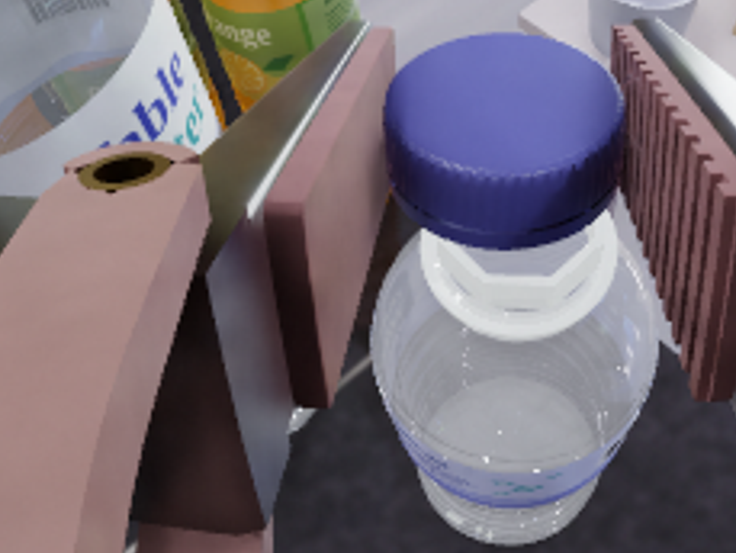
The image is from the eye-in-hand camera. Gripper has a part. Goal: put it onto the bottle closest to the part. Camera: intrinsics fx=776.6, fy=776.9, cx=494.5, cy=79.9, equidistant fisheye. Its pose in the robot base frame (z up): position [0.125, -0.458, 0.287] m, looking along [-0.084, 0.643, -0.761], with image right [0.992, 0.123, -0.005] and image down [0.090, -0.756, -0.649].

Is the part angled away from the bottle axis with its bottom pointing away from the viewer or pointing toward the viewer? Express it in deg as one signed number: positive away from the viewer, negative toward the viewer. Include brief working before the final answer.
Bottom at (504, 164)
10 mm back along its center line: (504, 104)
If it were straight, that would be at (504, 118)
The difference has a component of 15.4 px away from the viewer
At about 6.29 px/mm, that's 15.4 / 6.29 = 2.4 mm
Its upper end leans asin(2.4 / 10) = 14° that way, so its bottom points toward the viewer
Answer: -14

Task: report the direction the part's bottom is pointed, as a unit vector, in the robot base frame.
[0.03, -0.24, -0.97]

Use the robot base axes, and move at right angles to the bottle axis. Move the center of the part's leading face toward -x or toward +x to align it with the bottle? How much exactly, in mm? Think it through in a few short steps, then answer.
Move to the right ≈ 2.5 mm, along [1.00, 0.09, 0.00]
Move away from the viewer ≈ -0.1 mm, along [-0.09, 1.00, 0.00]
x: 2.5 × 1.0 + -0.1 × -0.09 = 2.5 mm
Answer: 2.5 mm +x

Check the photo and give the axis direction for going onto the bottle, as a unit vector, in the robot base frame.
[0.00, 0.00, -1.00]

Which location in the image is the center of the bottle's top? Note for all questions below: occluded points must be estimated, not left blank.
(520, 210)

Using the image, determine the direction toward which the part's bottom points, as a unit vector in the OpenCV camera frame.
[0.01, 0.81, 0.58]

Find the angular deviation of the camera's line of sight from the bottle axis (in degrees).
31

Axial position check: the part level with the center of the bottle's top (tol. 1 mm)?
No

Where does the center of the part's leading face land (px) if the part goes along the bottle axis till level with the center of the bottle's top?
(503, 209)
